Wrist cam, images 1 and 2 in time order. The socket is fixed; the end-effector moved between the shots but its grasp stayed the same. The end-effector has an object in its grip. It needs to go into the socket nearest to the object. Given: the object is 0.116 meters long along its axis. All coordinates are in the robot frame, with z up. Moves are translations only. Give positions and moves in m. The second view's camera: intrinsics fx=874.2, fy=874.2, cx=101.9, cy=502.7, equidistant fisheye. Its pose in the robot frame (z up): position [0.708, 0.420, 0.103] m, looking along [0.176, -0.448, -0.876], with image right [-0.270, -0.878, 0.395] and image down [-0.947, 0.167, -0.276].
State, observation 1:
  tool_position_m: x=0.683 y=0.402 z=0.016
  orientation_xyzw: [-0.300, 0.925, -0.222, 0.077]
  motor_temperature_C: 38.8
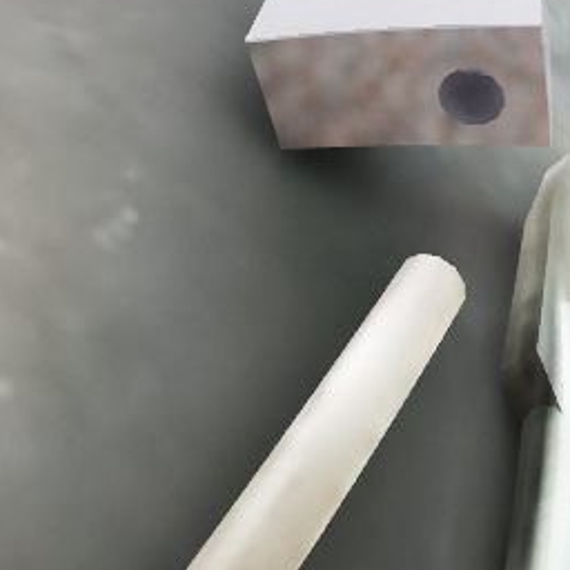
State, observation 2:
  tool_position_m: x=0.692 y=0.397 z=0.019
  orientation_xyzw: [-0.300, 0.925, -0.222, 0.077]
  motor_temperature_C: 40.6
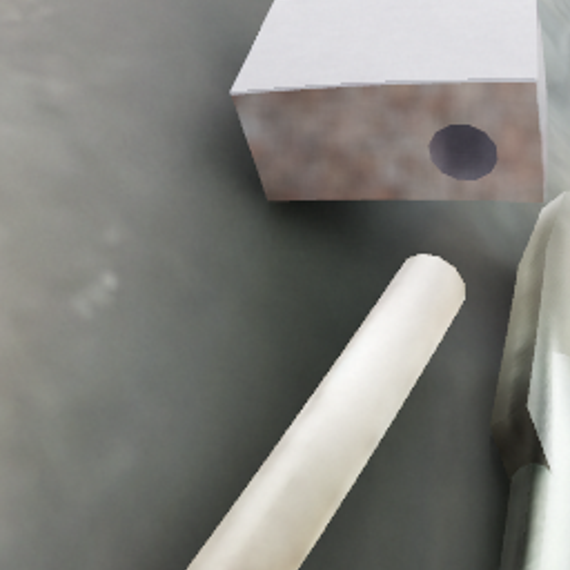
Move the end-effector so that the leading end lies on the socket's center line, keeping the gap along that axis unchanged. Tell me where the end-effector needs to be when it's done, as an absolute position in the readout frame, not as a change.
x=0.693 y=0.398 z=0.023
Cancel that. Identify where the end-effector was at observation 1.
x=0.683 y=0.402 z=0.016
